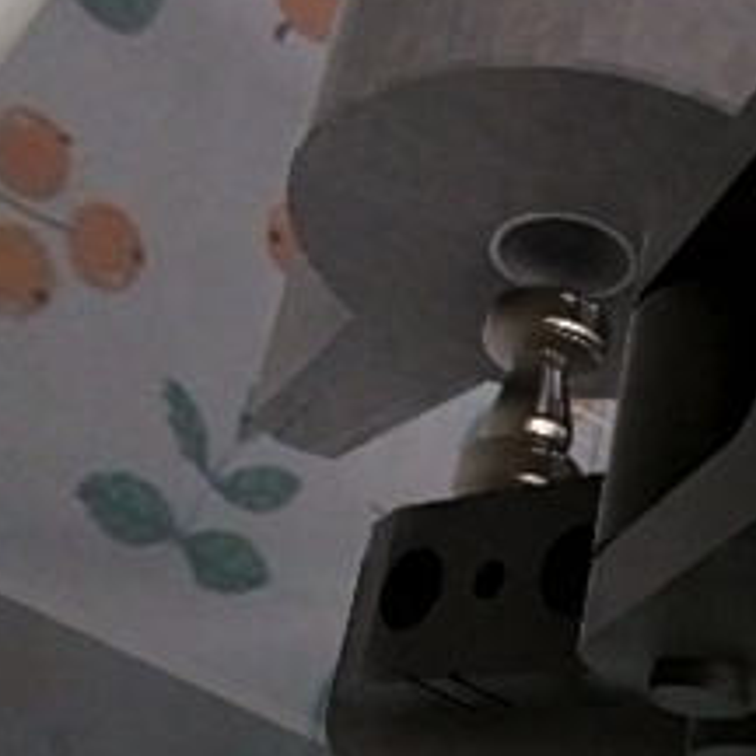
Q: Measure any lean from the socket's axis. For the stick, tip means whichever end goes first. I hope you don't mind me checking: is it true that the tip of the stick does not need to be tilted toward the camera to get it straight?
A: Yes

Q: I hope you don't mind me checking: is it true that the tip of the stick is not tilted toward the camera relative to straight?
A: No

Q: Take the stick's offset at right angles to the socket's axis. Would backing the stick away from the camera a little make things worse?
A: Yes

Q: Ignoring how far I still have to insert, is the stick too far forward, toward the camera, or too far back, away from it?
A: It's too far back.
